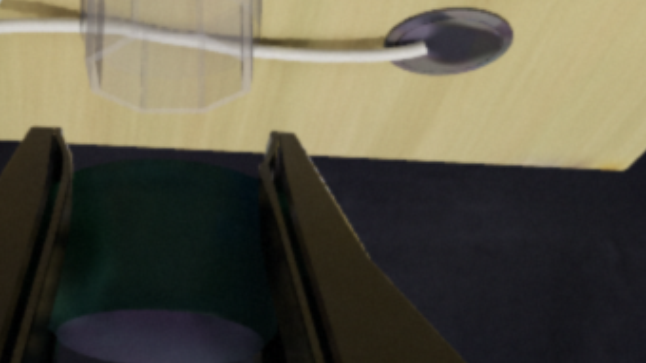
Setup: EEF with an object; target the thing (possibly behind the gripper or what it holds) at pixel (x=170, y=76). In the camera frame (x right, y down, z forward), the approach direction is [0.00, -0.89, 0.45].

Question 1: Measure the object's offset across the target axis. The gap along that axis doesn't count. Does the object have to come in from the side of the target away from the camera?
Yes
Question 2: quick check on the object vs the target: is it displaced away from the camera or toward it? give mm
away from the camera, 3.0 mm
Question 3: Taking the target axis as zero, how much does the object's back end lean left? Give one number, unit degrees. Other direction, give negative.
+2.0
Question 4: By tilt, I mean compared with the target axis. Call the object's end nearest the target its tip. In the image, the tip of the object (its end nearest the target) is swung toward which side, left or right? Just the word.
right
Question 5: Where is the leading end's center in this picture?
[167, 207]
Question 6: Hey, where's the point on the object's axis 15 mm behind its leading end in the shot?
[161, 313]
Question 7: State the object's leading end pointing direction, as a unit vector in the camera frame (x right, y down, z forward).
[0.04, -0.89, 0.45]
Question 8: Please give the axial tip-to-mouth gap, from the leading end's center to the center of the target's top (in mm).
18.8 mm
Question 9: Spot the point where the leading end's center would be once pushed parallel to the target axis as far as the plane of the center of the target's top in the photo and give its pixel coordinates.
[169, 86]
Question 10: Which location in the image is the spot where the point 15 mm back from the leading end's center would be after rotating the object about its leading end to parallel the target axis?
[165, 313]
